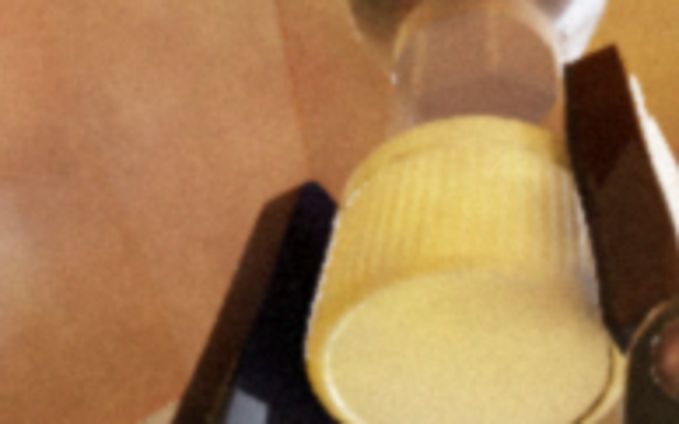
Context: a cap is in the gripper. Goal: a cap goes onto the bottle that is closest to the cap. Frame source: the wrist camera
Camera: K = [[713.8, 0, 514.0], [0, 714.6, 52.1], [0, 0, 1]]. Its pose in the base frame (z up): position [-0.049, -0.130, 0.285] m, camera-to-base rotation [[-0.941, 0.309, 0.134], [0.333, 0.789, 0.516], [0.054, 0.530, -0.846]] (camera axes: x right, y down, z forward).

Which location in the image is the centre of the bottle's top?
(488, 152)
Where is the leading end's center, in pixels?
(477, 227)
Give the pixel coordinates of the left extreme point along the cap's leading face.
(338, 231)
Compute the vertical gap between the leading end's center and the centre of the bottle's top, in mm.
11.7 mm
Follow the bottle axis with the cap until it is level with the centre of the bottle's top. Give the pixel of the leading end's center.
(476, 163)
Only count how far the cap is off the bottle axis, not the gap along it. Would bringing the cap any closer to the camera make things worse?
No
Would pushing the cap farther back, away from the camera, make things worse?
Yes
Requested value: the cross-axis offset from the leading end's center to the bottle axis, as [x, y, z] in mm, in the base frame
[-2.2, -1.2, 0.0]
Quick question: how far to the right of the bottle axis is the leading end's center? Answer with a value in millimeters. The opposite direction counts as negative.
-1.7
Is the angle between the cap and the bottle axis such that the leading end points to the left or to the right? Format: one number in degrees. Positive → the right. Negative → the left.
1
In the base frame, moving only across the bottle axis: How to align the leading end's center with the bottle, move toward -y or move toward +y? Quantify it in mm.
-y, 1.2 mm
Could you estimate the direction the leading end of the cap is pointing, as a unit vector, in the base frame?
[-0.01, 0.02, -1.00]
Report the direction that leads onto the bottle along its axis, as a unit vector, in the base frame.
[0.00, 0.00, -1.00]
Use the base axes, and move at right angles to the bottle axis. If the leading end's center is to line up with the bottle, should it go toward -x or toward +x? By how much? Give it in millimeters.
-x, 2.2 mm
